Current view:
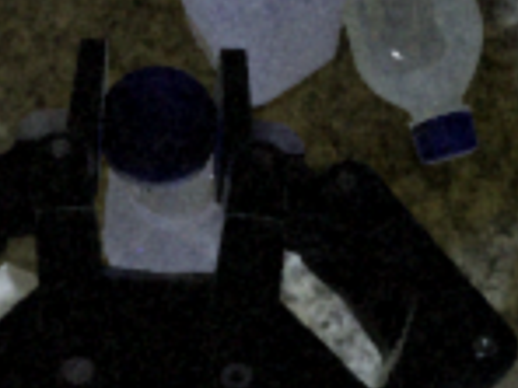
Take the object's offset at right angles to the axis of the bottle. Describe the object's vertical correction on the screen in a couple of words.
Move it down
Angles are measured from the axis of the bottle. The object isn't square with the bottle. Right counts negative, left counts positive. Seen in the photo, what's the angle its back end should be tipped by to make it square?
9.5°
